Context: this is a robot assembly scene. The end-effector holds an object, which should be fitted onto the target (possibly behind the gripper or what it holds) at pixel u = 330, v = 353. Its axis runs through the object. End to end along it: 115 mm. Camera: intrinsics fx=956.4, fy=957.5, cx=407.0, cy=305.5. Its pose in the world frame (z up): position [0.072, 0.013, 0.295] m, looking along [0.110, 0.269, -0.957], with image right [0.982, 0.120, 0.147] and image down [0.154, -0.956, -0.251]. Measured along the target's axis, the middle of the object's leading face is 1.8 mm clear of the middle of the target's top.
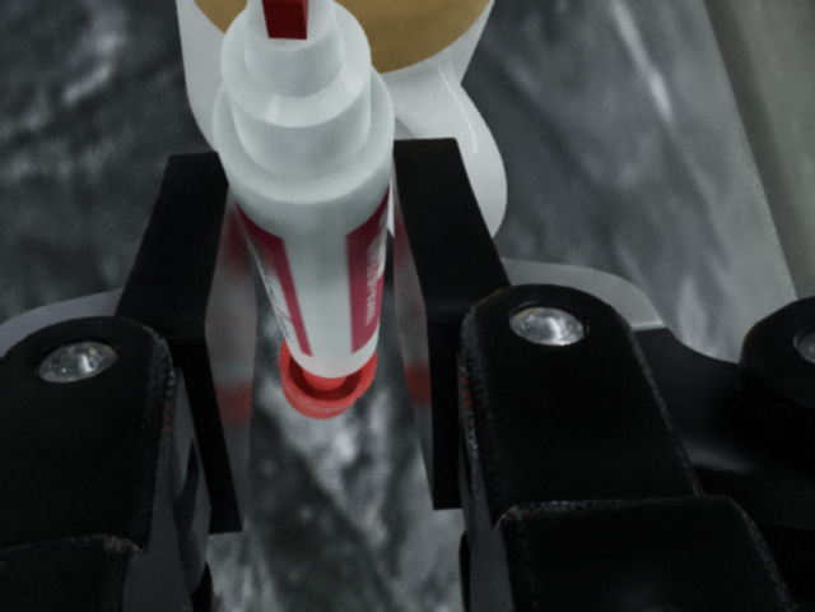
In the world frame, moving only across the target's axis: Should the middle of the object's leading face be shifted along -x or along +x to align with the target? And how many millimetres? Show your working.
Move right ≈ -0.2 mm, along [0.99, 0.12, 0.00]
Move down in the image ≈ 3.4 mm, along [0.12, -0.99, 0.00]
x: -0.2 × 0.99 + 3.4 × 0.12 = 0.2 mm
=> 0.2 mm +x
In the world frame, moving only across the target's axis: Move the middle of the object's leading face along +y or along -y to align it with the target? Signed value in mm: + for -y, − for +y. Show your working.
Move right ≈ -0.2 mm, along [0.99, 0.12, 0.00]
Move down in the image ≈ 3.4 mm, along [0.12, -0.99, 0.00]
y: -0.2 × 0.12 + 3.4 × -0.99 = -3.4 mm
=> 3.4
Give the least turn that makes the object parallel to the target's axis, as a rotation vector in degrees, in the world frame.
[-1, 6, 0]
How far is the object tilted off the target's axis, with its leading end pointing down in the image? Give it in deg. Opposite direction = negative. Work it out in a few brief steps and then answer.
Leading end at x=332, y=333
50 mm back along its center line: x=321, y=253
If it were straight, that would be at x=358, y=251
The difference has a component of 3.4 px down in the image
At about 7.04 px/mm, that's 3.4 / 7.04 = 0.5 mm
Its upper end leans asin(0.5 / 50) = 1° that way, so its leading end points up in the image
=> -1
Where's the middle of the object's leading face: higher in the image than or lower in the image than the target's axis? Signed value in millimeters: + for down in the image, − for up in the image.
-3.4
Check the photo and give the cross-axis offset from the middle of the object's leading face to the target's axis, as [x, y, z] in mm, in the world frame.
[0.2, -3.4, 0.0]
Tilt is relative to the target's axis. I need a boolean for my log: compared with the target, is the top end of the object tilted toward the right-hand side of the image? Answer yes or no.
no
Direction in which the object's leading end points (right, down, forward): [-0.05, 0.24, 0.97]
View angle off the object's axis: 13 degrees
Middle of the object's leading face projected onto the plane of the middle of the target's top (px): x=331, y=336
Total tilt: 6 degrees
